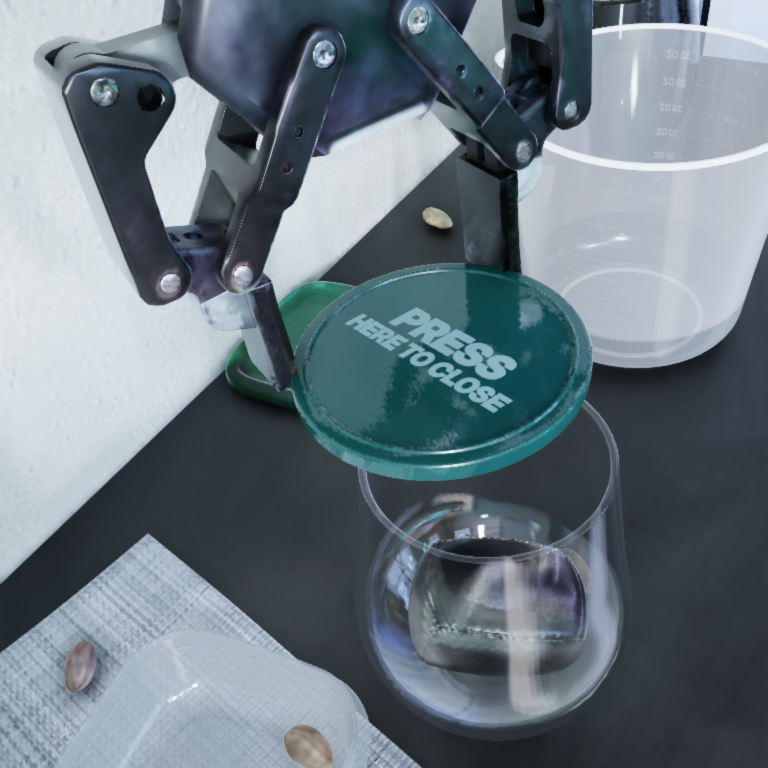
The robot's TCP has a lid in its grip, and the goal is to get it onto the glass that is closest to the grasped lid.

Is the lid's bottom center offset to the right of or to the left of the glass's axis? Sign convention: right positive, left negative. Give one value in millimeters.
-11.7
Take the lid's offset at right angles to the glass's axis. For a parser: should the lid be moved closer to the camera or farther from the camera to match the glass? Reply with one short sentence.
It should be moved closer to the camera.
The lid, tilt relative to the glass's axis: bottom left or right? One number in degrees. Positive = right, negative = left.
1
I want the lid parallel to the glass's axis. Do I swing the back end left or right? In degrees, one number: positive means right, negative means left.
1
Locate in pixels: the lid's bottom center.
(439, 366)
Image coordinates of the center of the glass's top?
(486, 454)
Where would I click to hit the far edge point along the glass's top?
(478, 367)
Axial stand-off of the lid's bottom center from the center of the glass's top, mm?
8.7 mm
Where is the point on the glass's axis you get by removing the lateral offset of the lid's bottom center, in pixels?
(485, 432)
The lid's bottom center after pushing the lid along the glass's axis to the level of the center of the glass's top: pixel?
(441, 387)
